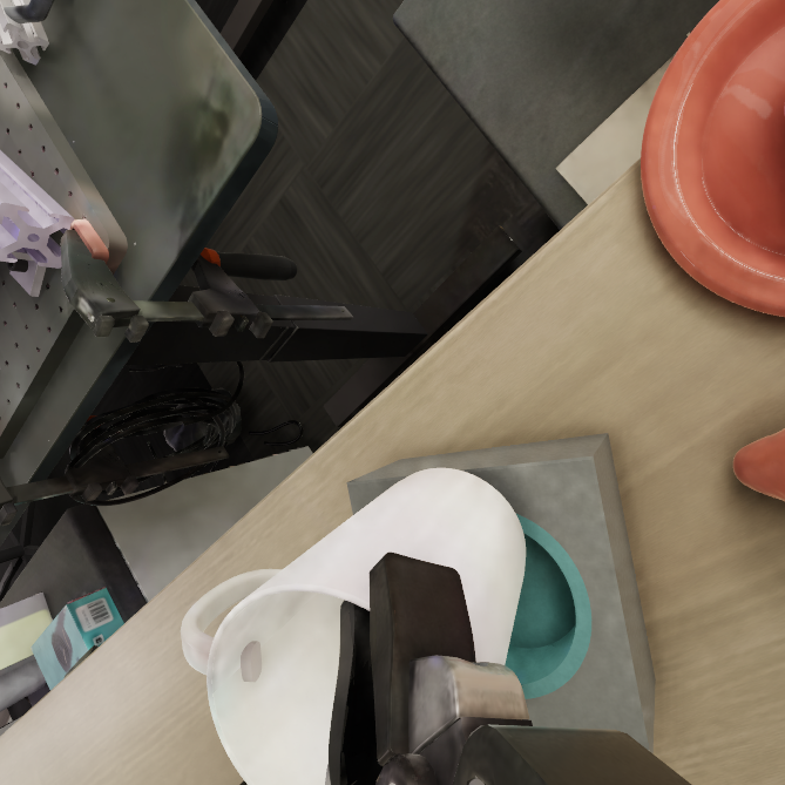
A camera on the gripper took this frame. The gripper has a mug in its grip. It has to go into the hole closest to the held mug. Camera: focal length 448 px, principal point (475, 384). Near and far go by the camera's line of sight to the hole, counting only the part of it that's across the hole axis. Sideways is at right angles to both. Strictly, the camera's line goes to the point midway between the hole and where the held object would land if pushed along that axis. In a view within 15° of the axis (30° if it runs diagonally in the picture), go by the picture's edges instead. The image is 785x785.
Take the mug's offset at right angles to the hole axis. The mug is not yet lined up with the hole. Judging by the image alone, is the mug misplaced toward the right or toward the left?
Toward the left

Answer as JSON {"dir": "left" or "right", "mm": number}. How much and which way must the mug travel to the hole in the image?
{"dir": "right", "mm": 29}

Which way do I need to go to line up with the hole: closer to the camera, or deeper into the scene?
Deeper into the scene.

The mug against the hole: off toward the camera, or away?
toward the camera

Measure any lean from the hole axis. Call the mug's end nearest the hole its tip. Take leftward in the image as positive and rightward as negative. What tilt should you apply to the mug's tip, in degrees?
-9.6°

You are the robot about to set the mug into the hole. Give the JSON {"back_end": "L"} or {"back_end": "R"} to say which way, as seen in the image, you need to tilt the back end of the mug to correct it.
{"back_end": "L"}

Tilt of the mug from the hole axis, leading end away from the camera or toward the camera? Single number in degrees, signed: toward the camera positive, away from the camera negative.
0.9

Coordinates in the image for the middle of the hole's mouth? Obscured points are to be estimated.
(493, 603)

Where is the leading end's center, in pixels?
(449, 542)

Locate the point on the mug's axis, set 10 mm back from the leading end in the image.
(441, 555)

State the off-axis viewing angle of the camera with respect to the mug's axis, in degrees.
36.1

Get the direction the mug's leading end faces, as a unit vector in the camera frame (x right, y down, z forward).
[0.27, -0.20, 0.94]

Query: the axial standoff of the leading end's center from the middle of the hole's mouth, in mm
7

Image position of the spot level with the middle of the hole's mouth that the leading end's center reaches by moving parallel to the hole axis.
(457, 535)

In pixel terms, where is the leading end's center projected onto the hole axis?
(487, 612)
